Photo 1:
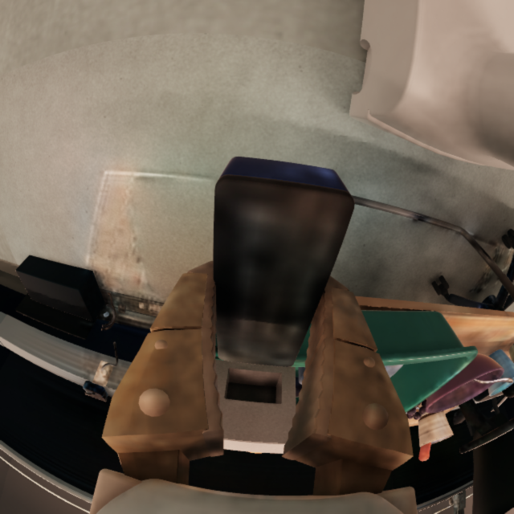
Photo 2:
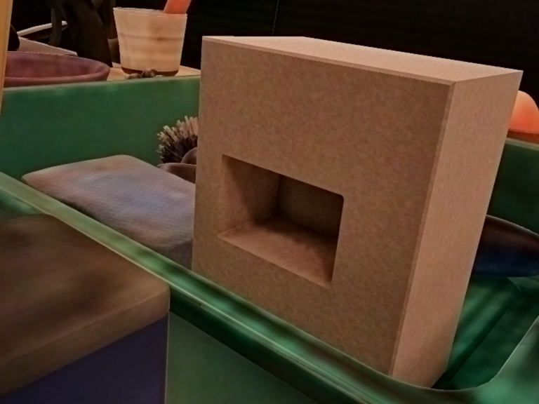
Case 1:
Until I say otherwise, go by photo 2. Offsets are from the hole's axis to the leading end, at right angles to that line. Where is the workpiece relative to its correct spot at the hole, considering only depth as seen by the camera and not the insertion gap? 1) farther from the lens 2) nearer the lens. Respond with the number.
2
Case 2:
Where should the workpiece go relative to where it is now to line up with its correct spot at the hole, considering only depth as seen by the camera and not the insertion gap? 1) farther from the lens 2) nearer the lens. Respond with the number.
1
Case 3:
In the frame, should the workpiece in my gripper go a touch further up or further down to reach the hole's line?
up
